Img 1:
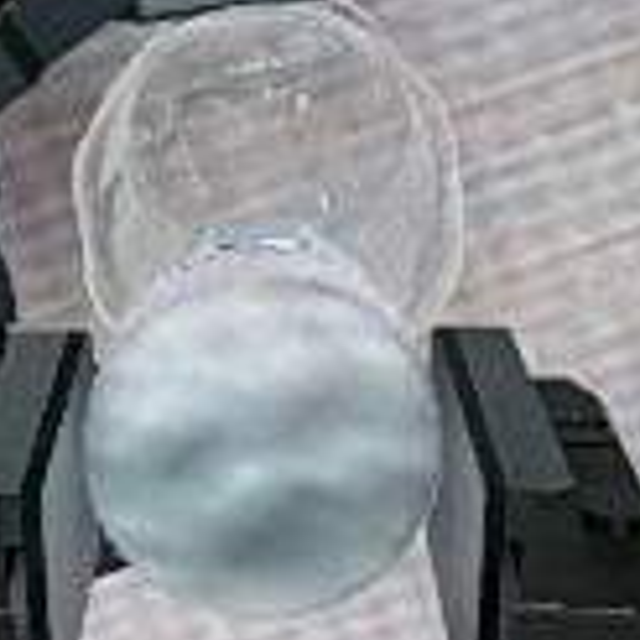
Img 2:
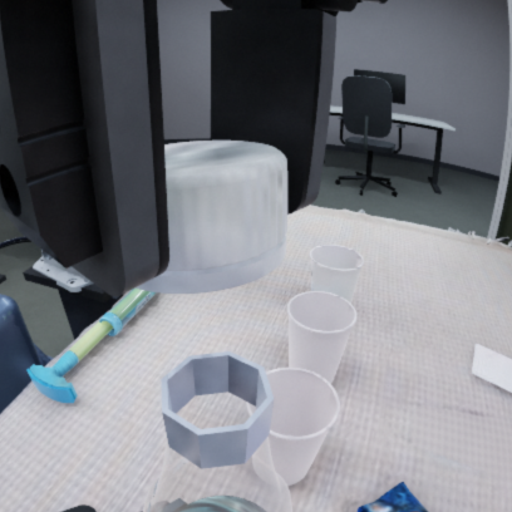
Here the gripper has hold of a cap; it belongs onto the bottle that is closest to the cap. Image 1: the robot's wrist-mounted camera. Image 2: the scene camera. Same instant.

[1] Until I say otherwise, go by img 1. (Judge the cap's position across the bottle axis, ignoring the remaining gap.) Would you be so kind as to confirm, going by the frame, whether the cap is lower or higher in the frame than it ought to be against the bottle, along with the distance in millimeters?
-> Higher, 2.8 mm
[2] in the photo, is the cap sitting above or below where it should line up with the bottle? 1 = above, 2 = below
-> 1
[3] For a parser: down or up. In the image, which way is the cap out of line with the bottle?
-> up
